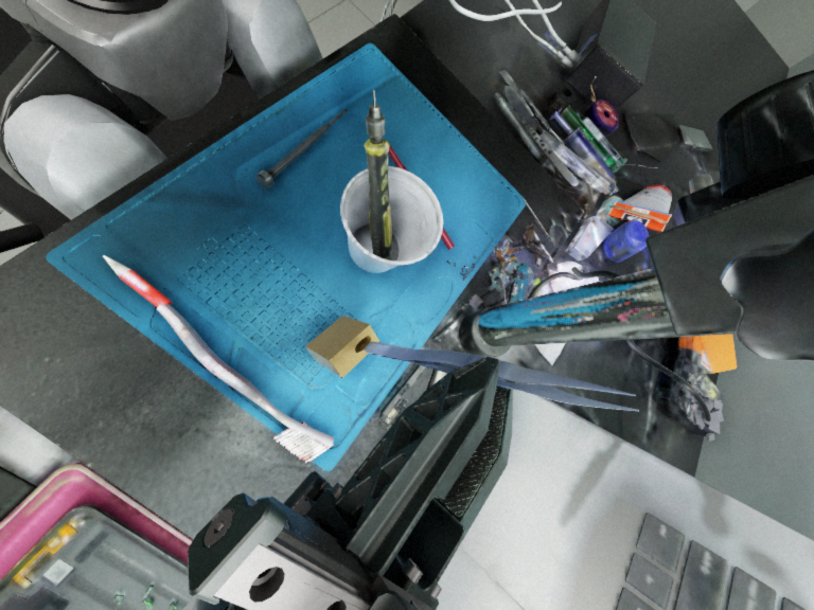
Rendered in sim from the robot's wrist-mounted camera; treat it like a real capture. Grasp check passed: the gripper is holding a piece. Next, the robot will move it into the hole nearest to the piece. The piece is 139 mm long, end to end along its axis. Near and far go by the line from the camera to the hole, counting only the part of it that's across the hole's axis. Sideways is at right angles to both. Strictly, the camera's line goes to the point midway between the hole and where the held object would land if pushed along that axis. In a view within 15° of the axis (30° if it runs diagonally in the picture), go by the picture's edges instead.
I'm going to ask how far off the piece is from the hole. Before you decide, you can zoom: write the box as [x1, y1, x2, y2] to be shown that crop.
[310, 290, 420, 400]
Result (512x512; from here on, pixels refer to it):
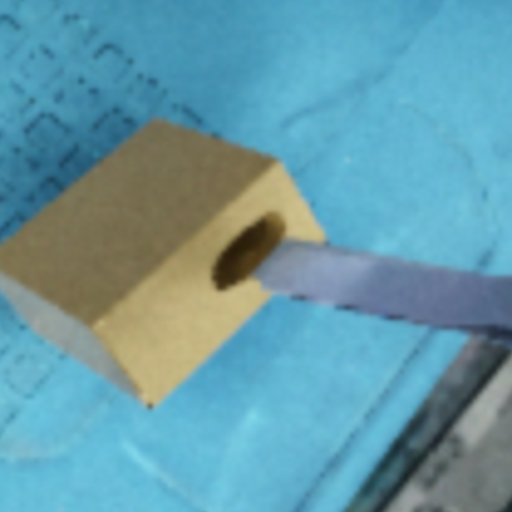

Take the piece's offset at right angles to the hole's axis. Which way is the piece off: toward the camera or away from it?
Toward the camera, 3 mm.

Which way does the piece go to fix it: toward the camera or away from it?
Away from the camera, 3 mm.

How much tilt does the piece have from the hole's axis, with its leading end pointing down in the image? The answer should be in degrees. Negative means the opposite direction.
6
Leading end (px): [270, 259]
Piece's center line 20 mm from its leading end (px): [360, 279]
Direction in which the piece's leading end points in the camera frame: [-0.67, -0.02, 0.74]
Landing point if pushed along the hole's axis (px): [235, 244]
